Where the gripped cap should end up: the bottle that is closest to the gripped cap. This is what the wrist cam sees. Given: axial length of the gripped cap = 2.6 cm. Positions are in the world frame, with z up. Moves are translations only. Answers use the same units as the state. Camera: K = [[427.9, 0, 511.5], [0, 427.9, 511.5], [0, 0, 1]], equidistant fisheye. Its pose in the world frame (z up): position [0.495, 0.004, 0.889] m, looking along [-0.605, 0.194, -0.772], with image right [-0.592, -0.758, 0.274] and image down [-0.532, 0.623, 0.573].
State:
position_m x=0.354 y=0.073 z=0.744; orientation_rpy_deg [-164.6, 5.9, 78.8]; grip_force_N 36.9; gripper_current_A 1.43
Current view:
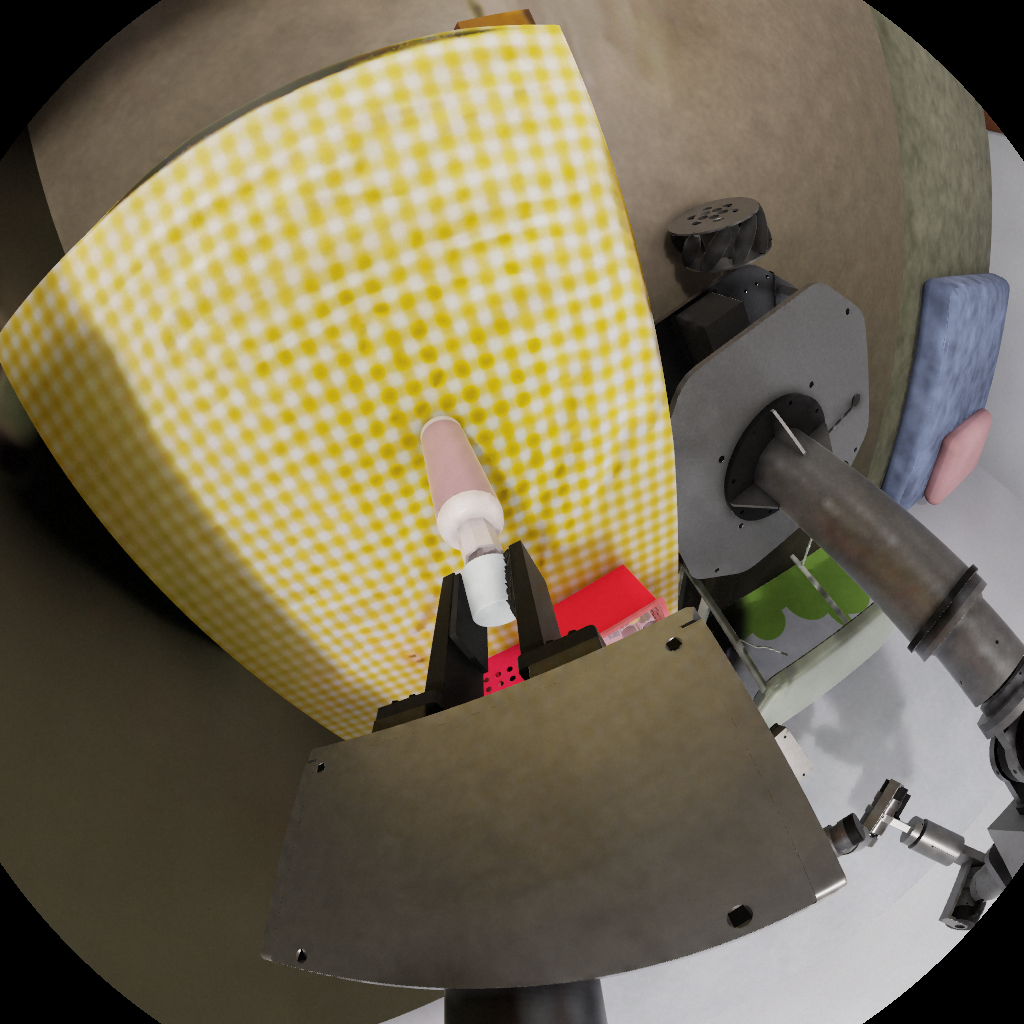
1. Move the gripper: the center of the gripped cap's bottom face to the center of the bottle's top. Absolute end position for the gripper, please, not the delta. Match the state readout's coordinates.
x=0.356 y=0.072 z=0.740
